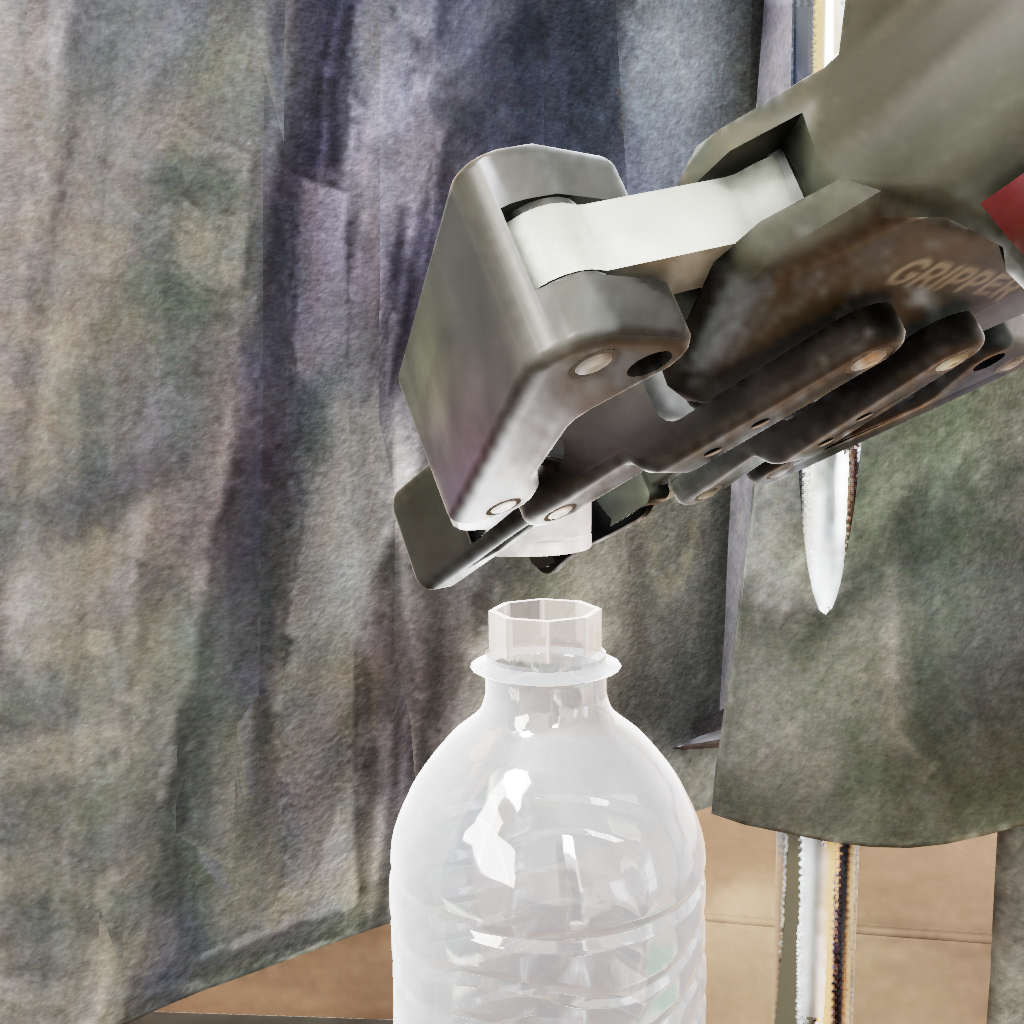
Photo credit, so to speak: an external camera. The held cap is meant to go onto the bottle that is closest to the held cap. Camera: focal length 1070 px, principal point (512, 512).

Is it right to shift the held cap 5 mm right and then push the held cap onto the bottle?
Yes. It's already straight, so go ahead.
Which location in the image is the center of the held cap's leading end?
(521, 546)
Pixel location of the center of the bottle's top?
(544, 609)
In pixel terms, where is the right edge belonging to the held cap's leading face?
(591, 546)
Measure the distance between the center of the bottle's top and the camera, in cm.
22.3 cm
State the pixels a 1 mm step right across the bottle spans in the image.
4.8
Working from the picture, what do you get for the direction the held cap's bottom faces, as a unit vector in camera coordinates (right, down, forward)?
[0.01, 0.99, 0.11]
